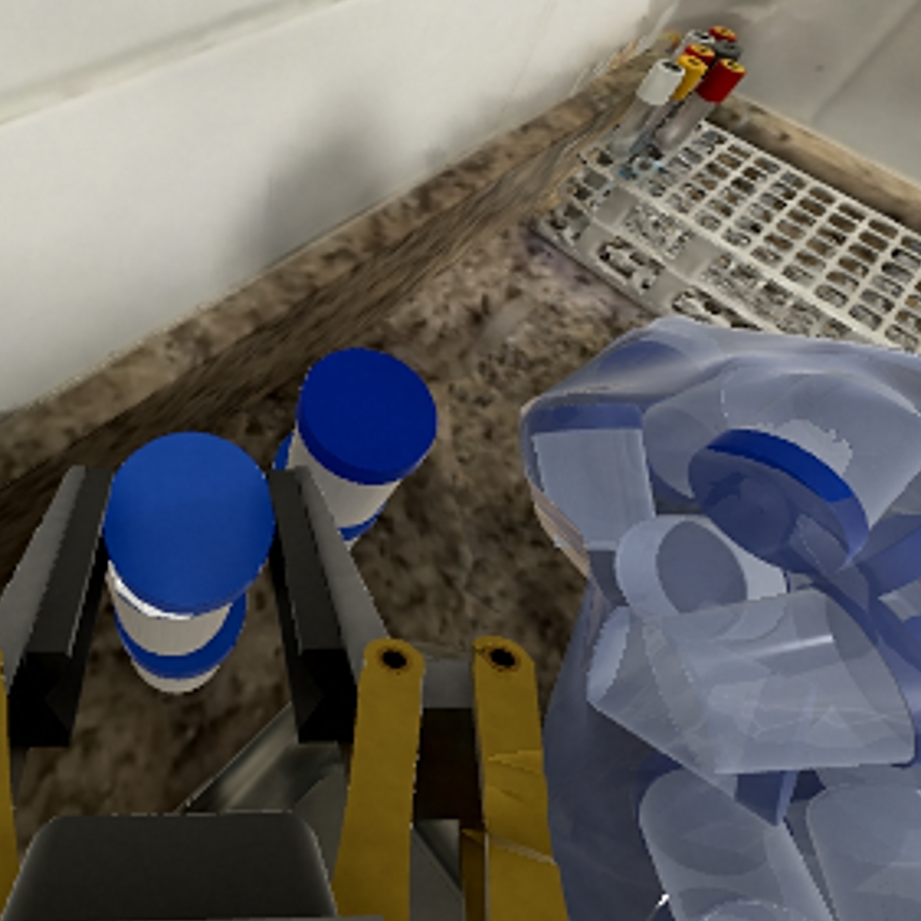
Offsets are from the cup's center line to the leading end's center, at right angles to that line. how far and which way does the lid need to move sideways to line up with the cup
3.4 mm left
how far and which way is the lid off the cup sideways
3.4 mm right
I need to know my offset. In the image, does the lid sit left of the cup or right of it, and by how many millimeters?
Right of it, 3.4 mm
